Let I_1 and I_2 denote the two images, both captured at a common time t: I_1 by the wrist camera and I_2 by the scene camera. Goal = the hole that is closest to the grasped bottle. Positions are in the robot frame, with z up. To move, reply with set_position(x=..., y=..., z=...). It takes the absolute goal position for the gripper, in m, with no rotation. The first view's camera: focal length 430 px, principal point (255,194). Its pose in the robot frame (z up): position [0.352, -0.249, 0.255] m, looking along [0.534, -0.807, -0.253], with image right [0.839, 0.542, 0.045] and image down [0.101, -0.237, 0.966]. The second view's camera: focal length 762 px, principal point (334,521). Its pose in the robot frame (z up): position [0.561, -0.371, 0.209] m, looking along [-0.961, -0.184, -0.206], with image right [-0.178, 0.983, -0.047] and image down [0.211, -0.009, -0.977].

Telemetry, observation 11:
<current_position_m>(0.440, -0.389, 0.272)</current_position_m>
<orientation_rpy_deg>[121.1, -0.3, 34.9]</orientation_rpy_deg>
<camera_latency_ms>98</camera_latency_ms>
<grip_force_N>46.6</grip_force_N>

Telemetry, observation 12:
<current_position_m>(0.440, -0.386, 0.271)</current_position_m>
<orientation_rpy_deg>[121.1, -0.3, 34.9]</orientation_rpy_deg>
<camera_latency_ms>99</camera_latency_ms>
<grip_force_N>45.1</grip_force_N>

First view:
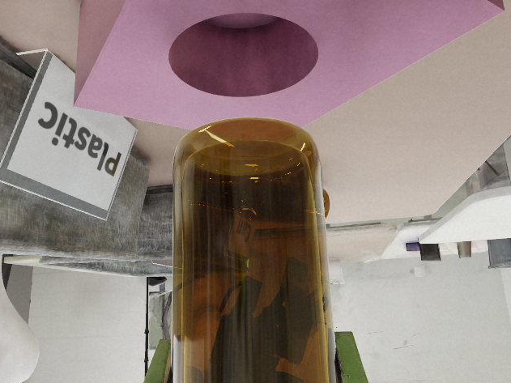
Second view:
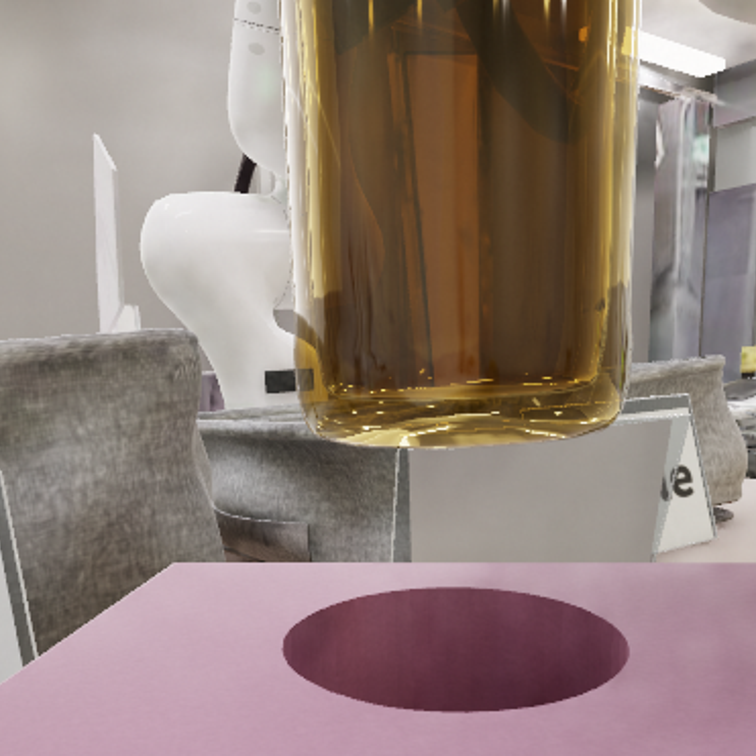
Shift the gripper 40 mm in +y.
set_position(x=0.440, y=-0.346, z=0.271)

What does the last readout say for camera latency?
99 ms

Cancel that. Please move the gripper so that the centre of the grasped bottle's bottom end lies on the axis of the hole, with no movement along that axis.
set_position(x=0.442, y=-0.388, z=0.271)

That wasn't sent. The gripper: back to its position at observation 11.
set_position(x=0.440, y=-0.389, z=0.272)
